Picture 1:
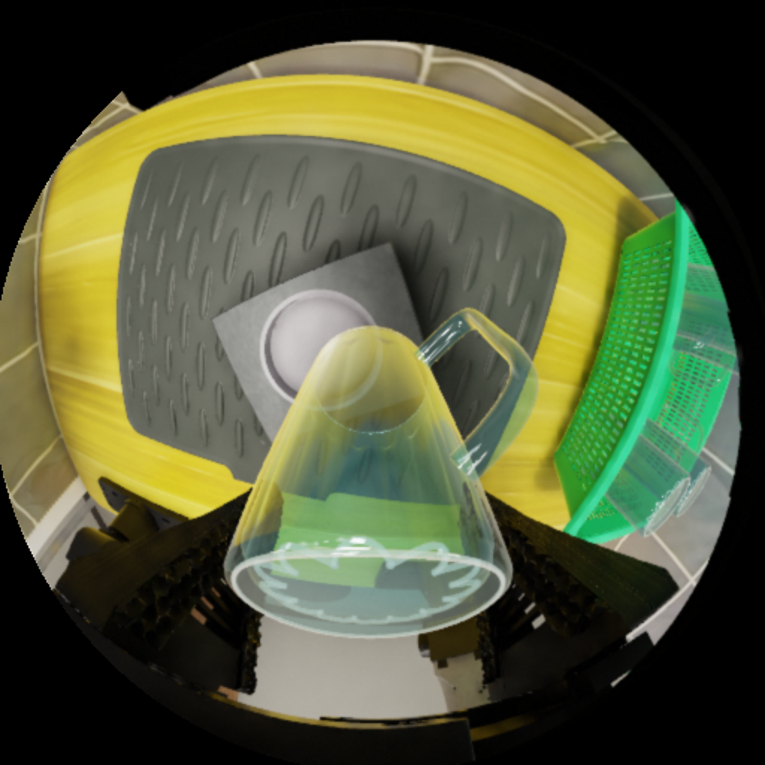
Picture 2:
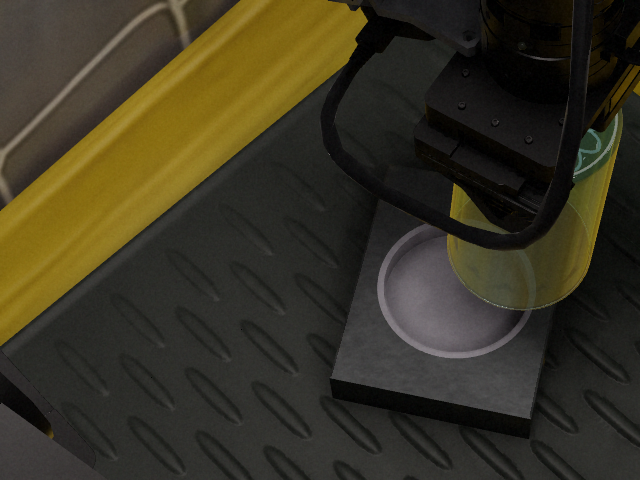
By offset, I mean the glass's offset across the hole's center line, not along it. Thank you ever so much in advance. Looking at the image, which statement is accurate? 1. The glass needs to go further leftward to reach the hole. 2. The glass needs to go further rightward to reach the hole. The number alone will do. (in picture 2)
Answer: 1

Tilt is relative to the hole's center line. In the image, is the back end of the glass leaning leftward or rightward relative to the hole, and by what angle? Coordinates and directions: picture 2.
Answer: Rightward, 2.7°

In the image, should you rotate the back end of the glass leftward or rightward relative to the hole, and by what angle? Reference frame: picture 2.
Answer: Leftward, 2.7°

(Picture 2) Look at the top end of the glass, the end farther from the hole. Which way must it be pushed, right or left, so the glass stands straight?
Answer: Left

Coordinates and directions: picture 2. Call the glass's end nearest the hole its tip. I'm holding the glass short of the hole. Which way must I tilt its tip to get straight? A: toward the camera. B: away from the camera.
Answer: A

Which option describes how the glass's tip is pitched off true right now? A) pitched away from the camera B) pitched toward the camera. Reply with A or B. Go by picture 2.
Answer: A

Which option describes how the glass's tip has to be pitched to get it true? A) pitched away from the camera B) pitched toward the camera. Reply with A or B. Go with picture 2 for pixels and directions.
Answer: B

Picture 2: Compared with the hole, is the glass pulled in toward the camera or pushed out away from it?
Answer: Pushed out

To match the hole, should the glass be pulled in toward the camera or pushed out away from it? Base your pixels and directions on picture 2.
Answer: Pulled in
